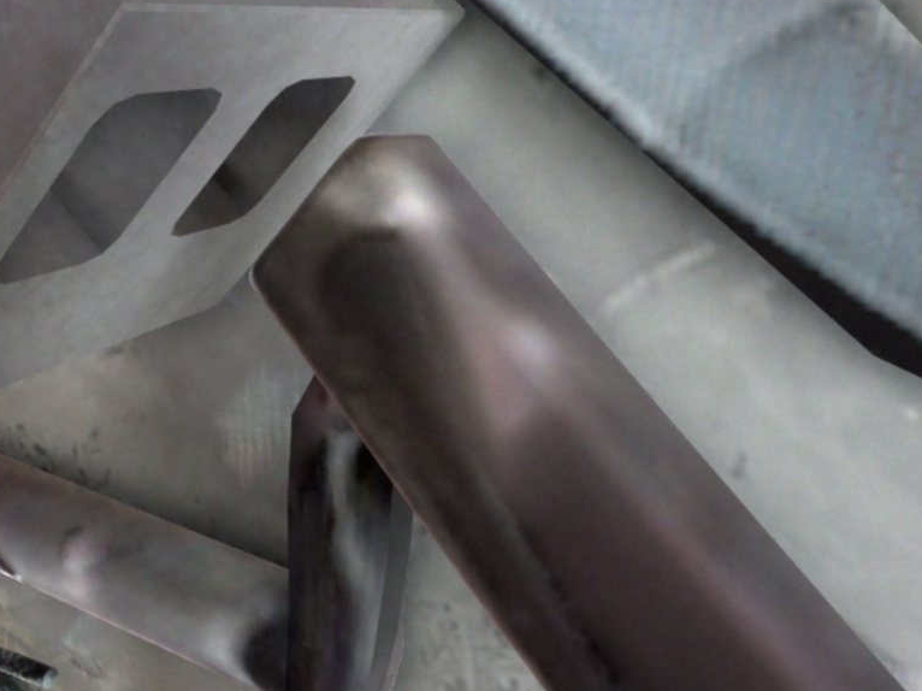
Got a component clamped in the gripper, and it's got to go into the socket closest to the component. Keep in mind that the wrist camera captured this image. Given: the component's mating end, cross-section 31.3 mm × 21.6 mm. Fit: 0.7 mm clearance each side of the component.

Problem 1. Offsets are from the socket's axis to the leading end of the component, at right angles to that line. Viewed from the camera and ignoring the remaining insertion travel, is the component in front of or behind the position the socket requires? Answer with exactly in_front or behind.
in_front
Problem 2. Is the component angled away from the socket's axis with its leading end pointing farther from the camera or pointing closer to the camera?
Farther
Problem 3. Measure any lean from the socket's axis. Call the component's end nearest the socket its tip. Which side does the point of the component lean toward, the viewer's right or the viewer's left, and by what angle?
The viewer's right, 2.5°
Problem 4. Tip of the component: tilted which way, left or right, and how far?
2.5° to the right
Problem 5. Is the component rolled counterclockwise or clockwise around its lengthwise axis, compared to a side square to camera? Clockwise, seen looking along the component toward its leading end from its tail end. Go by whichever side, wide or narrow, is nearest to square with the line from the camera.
Counterclockwise
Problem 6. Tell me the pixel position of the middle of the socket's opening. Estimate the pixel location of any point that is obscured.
[263, 157]
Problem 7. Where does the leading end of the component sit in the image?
[334, 201]
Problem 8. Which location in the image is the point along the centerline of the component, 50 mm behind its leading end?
[562, 481]
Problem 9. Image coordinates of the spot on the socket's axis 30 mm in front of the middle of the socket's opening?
[395, 307]
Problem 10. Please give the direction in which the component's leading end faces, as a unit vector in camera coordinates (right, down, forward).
[-0.59, -0.74, 0.34]
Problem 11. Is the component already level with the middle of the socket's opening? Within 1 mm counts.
No
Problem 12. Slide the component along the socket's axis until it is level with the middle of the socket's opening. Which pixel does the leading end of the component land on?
[278, 138]
